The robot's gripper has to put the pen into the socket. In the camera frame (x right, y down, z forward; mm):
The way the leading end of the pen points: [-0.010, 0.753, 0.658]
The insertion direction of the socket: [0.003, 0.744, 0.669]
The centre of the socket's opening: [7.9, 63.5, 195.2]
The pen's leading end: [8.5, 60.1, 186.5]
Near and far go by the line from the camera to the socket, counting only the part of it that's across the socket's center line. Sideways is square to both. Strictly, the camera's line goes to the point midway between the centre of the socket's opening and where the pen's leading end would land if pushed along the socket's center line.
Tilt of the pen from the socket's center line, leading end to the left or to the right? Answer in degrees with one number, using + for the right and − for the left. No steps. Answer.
-1
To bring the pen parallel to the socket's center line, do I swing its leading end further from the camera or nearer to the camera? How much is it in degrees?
1 degree further
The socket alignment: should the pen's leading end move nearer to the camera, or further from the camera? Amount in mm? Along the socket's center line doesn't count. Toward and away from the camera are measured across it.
4.1 mm further
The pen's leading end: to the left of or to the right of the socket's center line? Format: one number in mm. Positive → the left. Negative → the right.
-1.0
